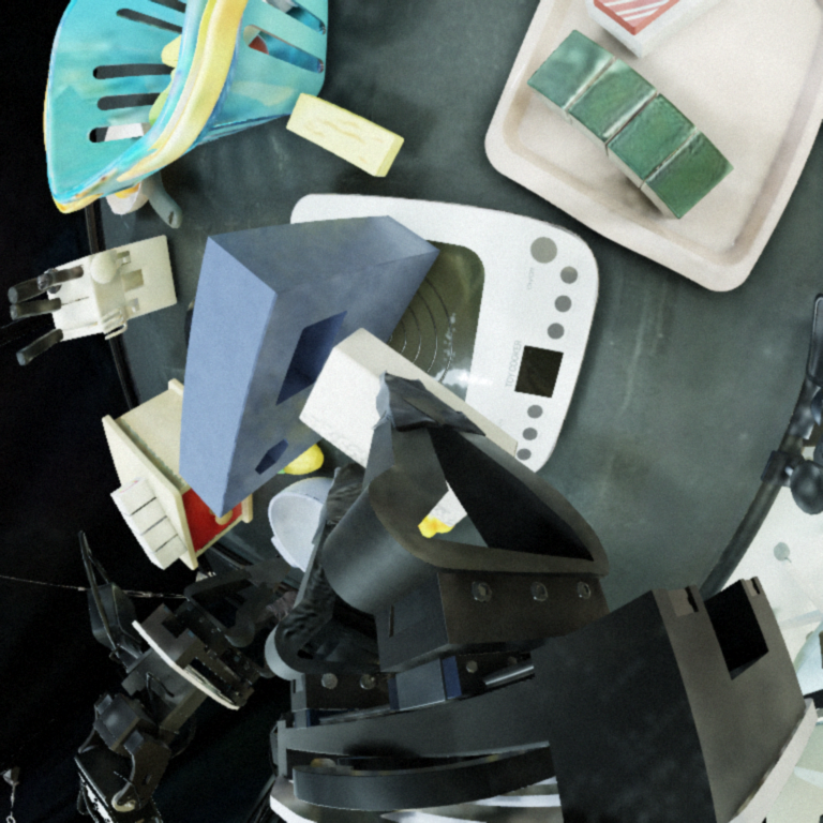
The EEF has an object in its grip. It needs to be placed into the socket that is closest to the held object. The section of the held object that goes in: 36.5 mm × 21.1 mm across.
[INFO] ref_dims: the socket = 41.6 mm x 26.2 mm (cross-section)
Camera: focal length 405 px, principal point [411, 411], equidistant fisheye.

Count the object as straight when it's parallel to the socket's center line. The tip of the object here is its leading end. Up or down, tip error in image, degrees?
Down 4°
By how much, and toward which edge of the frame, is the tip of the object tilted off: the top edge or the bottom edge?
4° toward the bottom edge
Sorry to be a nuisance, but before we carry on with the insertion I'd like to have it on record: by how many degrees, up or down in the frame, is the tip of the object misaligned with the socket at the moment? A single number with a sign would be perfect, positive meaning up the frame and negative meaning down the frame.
-4°
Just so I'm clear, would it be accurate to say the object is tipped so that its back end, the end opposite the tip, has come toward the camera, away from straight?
No
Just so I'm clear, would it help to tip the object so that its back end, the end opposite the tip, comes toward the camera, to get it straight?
Yes
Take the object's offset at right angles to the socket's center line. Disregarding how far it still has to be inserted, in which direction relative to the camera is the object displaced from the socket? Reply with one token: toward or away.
toward
